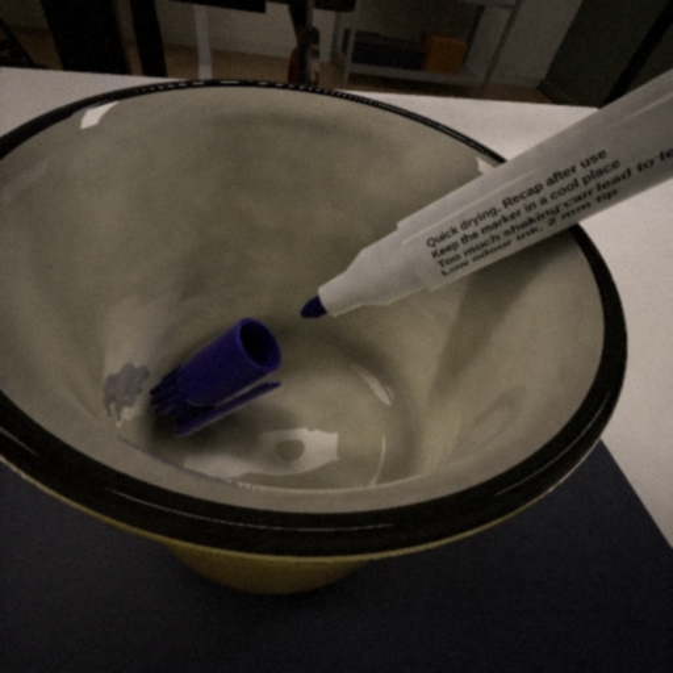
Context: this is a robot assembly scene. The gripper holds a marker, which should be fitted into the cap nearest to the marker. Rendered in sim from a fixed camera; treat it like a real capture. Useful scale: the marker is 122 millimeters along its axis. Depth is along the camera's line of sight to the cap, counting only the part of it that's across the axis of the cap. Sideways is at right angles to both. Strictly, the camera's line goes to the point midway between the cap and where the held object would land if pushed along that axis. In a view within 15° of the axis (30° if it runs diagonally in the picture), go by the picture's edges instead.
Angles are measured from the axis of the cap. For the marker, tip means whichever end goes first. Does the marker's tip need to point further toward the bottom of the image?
Yes

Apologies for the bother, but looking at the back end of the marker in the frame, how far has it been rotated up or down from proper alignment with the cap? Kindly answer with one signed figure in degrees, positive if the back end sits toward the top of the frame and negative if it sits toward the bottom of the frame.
-5°

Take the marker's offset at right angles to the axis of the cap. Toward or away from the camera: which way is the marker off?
Toward the camera
